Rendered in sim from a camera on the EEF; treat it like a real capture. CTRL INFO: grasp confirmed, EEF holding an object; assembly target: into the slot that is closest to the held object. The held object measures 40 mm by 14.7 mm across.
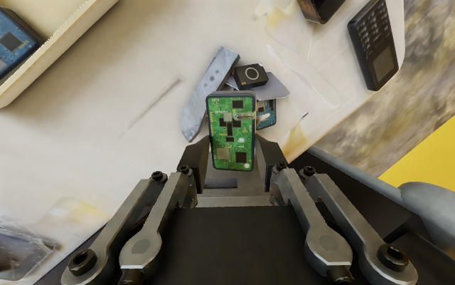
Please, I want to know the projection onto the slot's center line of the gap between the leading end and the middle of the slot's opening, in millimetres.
19.7
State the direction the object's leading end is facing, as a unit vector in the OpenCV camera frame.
[0.05, 0.89, 0.45]
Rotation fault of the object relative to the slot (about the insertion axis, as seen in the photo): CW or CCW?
CW
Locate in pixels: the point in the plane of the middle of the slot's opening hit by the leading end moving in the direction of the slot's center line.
(234, 182)
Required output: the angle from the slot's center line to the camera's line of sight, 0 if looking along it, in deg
50
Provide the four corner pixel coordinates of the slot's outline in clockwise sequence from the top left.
(199, 178), (237, 177), (237, 188), (196, 189)
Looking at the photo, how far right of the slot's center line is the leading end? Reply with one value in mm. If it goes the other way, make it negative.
+17.7
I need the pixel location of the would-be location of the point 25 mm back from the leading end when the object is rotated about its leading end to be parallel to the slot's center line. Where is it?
(233, 144)
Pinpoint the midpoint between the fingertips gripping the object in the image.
(231, 138)
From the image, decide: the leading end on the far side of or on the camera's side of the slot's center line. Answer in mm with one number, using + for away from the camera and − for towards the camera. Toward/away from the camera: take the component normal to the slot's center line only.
-1.0
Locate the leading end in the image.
(234, 166)
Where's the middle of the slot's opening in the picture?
(217, 183)
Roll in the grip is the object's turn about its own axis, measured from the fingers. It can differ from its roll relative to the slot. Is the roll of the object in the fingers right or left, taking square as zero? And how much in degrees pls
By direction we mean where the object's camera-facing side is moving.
10° left
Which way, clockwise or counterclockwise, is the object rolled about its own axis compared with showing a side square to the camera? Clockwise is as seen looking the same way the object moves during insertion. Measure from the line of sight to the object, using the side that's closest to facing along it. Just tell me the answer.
clockwise
